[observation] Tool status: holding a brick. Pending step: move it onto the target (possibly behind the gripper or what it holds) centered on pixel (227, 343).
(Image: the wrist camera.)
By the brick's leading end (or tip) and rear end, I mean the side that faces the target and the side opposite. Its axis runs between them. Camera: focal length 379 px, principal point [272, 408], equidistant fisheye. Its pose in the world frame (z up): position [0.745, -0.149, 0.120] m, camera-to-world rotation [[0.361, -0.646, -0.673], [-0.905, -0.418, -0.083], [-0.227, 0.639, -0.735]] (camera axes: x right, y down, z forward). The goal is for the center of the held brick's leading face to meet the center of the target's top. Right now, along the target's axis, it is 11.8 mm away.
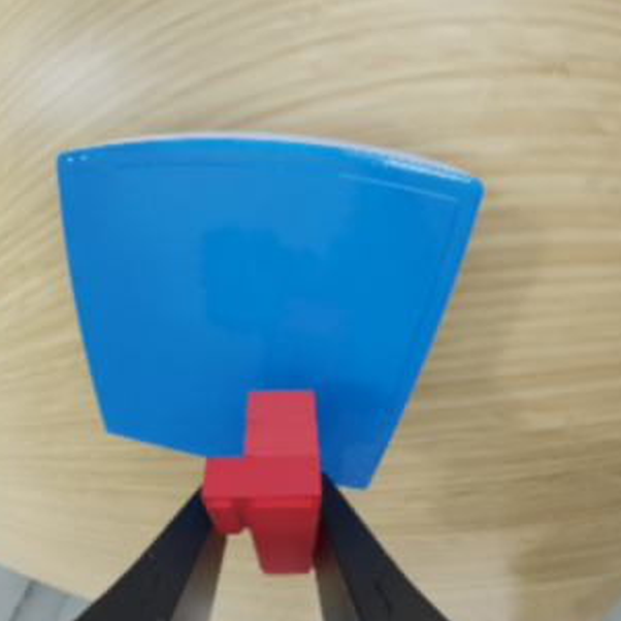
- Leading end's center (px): [284, 448]

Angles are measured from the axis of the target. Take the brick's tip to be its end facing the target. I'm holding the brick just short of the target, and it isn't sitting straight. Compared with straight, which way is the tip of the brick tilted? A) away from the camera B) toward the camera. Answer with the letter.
B

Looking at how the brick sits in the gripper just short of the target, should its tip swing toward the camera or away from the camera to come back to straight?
Its tip should swing 2.8° away from the camera.

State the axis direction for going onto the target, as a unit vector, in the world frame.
[0.00, 0.00, -1.00]
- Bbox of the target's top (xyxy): [51, 151, 481, 499]

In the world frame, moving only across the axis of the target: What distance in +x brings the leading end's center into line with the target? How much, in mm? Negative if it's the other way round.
+17
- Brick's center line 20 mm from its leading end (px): [284, 510]

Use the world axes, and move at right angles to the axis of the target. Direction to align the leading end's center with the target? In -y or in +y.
+y
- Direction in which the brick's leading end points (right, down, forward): [0.01, -0.74, 0.67]

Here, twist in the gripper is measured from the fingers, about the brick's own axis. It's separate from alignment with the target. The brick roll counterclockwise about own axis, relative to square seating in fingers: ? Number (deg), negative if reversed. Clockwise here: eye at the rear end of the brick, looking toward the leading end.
+4.0

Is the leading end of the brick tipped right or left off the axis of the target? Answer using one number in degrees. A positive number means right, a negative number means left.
-14.0

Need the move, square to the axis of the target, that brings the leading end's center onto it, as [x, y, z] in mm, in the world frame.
[16.6, 27.3, 0.0]

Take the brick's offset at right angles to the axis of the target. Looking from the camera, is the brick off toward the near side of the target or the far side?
Far side

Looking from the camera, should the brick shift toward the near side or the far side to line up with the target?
Near side
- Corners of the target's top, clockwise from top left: [51, 151], [481, 187], [366, 499], [104, 433]
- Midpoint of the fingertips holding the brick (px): [276, 477]
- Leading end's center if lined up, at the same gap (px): [212, 367]
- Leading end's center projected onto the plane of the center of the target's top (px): [291, 421]
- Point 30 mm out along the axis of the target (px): [184, 413]

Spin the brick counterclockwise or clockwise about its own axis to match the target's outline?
Clockwise

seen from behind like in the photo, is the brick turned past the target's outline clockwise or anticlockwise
anticlockwise
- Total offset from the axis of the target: 32 mm
